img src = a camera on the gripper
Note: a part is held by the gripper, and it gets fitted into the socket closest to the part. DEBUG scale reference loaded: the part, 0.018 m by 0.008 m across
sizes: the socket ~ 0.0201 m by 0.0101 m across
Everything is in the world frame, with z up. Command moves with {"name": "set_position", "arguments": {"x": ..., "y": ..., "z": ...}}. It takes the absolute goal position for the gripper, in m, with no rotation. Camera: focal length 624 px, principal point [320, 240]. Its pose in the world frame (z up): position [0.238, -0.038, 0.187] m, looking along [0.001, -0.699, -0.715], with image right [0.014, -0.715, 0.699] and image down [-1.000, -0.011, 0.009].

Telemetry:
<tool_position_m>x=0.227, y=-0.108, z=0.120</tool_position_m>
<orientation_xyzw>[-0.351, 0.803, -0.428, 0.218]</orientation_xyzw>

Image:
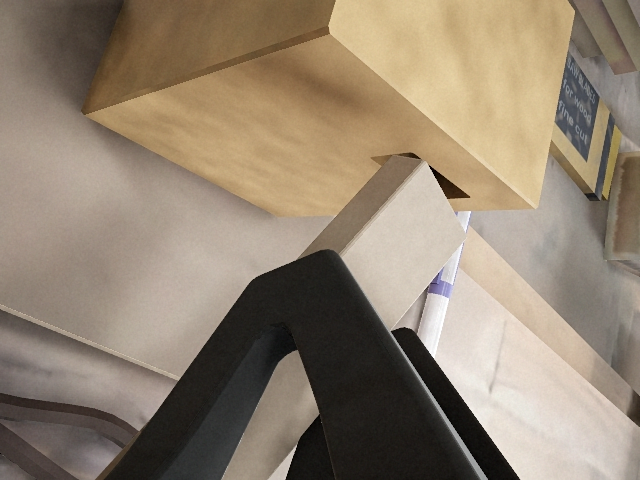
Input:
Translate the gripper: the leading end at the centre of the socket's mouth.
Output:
{"name": "set_position", "arguments": {"x": 0.231, "y": -0.118, "z": 0.110}}
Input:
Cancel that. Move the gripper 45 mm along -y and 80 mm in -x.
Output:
{"name": "set_position", "arguments": {"x": 0.147, "y": -0.153, "z": 0.120}}
